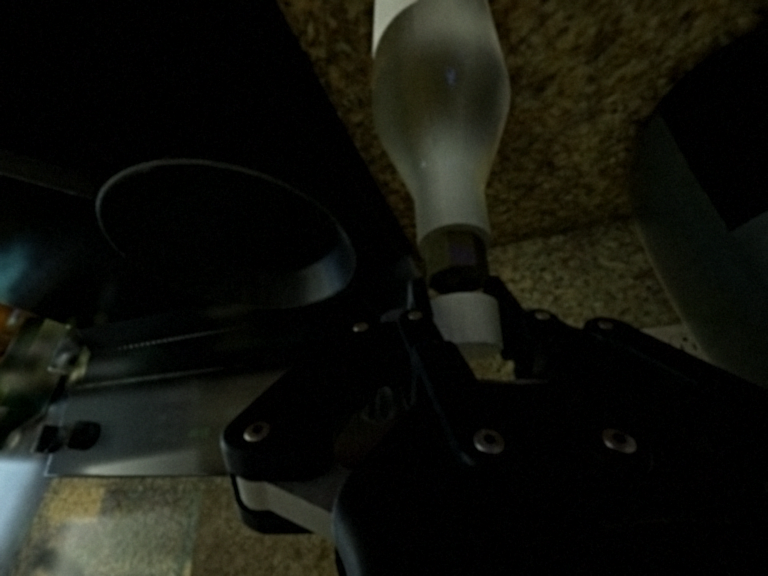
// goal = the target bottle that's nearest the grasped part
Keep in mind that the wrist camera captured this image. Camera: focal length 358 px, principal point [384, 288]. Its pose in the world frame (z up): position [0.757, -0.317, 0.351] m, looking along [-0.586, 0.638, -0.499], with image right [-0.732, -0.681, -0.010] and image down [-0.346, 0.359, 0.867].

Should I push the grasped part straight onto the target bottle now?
No. Swing the grasped part's tail end 5 deg nearer to the camera, pivoting on its leading end. Shift the grasped part 11.3 mm nearer to the camera. Then slide it straight on.

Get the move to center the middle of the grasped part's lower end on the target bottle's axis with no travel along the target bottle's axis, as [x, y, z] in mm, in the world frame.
[9.1, -6.7, 0.0]

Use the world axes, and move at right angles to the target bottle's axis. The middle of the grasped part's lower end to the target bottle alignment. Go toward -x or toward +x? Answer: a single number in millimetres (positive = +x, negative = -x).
+9.1

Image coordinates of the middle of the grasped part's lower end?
[459, 307]

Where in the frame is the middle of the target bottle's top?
[457, 281]

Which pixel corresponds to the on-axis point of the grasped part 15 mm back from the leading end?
[463, 342]

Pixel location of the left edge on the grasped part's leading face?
[423, 311]

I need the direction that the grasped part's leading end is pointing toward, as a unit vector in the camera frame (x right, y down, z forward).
[-0.01, -0.90, 0.43]

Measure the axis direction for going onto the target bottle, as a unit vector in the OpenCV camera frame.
[0.01, -0.87, 0.50]

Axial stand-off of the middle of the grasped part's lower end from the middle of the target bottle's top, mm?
6.3 mm

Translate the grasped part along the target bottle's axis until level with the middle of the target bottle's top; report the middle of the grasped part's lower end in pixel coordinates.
[458, 294]
